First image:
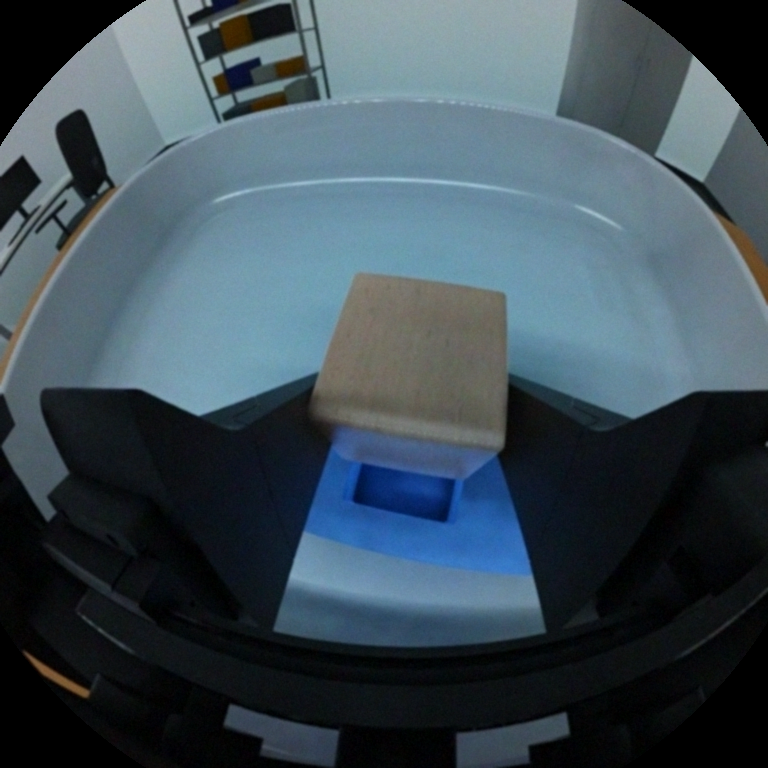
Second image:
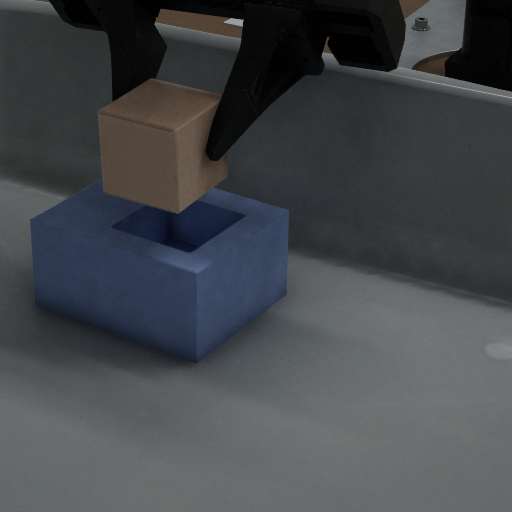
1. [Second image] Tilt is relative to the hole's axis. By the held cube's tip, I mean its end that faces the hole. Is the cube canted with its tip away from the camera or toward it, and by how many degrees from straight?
Tip away from the camera, 2°
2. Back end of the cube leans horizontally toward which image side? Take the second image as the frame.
Left
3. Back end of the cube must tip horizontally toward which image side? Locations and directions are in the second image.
Right
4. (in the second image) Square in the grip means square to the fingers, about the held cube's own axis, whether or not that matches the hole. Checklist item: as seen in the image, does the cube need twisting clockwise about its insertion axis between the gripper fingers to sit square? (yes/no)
No
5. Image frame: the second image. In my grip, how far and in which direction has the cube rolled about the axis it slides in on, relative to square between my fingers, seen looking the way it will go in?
10° clockwise
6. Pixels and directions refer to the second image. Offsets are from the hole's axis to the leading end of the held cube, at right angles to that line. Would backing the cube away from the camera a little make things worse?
No
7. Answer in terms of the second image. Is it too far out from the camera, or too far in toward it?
Too far in toward the camera, 12 mm.
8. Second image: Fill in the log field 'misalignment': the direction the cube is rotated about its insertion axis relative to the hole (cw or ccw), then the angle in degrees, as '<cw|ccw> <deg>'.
ccw 2
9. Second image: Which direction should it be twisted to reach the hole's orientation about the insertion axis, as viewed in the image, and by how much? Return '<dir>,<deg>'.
clockwise,2
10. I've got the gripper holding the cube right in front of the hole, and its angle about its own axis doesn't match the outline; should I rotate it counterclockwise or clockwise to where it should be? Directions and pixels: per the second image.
Rotate it 2° clockwise.
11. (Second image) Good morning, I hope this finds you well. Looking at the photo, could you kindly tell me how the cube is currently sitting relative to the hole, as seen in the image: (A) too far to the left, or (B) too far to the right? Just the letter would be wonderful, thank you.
A
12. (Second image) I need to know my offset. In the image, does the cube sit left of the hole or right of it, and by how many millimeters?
Left of it, 6 mm
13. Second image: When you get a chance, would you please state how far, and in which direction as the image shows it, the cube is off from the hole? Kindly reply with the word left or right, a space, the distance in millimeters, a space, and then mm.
left 6 mm
